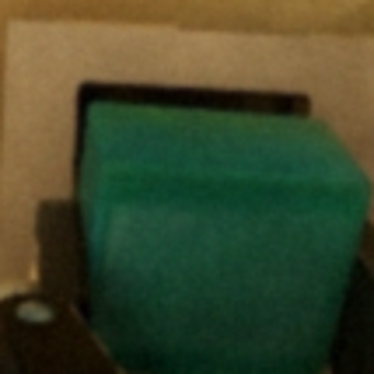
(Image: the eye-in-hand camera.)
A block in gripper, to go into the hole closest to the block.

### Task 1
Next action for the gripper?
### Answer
Tilt the block's rear end 5.3° left and 16.5° up in the image, pivoting on its leading end. Turn it 2.3° counterclockwise, as seen from its rear end. Then slide it straight in.
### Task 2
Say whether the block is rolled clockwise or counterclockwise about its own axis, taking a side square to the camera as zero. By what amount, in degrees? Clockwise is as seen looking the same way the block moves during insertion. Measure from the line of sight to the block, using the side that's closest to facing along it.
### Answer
clockwise, 27.4°
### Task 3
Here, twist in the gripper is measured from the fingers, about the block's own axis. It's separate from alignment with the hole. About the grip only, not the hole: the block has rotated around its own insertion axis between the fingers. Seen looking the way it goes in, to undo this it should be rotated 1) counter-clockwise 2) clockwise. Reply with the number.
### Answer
1
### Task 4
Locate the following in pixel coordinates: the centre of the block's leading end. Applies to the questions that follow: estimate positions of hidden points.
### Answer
(190, 209)
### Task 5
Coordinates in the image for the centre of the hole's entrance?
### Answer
(184, 196)
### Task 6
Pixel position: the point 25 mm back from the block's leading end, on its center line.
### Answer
(217, 282)
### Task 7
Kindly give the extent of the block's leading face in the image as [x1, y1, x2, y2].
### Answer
[64, 98, 327, 307]
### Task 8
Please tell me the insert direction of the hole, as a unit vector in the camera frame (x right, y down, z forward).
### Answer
[0.07, -0.21, 0.98]
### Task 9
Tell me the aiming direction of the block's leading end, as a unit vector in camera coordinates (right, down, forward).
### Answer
[-0.03, -0.47, 0.88]
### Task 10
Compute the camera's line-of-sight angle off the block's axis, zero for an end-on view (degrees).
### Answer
28.1°
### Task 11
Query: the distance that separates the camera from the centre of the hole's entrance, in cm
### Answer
18.5 cm
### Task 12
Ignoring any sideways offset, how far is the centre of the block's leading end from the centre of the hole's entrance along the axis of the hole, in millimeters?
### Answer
Hard to tell from nearly end-on: roughly 0 to 17 mm. A look from the side would settle it.
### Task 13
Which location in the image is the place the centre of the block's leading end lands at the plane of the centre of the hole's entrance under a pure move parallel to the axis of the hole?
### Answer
(185, 199)
